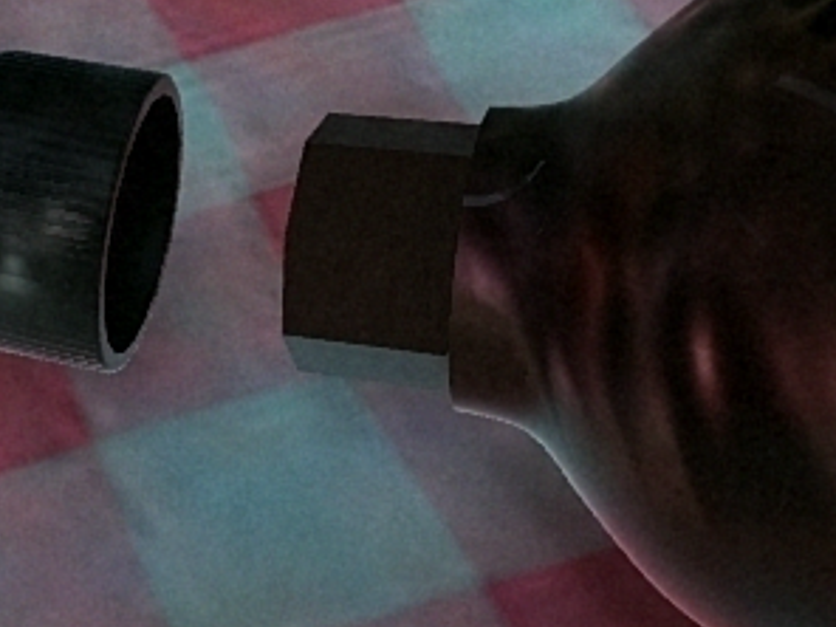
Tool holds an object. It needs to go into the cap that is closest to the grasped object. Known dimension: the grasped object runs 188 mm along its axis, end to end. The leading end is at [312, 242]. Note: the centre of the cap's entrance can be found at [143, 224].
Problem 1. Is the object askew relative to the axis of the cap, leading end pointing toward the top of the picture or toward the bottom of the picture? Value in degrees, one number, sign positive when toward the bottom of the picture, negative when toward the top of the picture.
+4.3

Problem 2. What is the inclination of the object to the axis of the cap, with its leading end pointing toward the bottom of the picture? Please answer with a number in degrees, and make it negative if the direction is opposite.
+4.3

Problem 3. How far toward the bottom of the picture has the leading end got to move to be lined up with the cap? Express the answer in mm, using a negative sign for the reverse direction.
+1.2

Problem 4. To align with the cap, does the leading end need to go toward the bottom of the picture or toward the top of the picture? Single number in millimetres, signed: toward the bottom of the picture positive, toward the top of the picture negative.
+1.2

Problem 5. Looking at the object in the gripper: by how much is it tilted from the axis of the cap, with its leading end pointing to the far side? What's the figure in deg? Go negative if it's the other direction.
+5.0

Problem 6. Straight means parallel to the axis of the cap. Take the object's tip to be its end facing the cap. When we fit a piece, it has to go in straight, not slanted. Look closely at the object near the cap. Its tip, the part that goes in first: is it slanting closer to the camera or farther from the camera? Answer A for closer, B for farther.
B

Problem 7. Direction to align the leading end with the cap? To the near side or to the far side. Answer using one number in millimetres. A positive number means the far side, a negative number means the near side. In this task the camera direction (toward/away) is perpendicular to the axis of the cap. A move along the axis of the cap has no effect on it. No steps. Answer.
+0.9
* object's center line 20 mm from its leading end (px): [544, 265]
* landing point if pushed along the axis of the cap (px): [144, 211]
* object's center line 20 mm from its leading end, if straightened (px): [542, 283]
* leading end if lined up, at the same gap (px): [311, 255]
